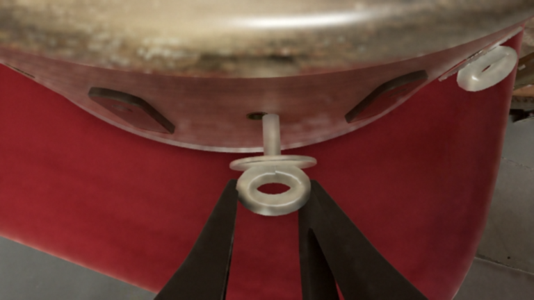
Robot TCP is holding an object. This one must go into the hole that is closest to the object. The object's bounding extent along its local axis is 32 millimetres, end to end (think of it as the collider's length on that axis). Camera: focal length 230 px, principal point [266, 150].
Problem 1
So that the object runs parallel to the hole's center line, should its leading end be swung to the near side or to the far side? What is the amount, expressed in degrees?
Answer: 1° to the near side
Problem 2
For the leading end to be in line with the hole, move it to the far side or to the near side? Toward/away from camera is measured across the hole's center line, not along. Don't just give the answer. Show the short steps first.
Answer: Leading end at [270, 116], hole at [257, 116]
Gap along the axis ≈ 1.3 mm
Pushed straight in, it lands at [270, 112]
Its miss has a component of 3.2 px to the near side
Scale that way ≈ 0.98 px/mm
Offset = 3.2 / 0.98 = 3.3 mm
Answer: Far side
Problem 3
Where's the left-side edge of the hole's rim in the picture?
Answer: [248, 117]
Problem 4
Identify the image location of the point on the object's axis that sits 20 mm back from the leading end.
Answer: [273, 177]
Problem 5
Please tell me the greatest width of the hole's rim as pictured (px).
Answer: 18
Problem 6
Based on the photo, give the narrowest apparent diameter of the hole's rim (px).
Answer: 6
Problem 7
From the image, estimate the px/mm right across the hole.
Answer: 2.9
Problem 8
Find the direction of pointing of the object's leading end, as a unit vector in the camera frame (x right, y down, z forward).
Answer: [-0.04, -0.98, 0.19]
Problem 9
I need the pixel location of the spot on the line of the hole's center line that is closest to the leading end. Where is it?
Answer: [257, 120]
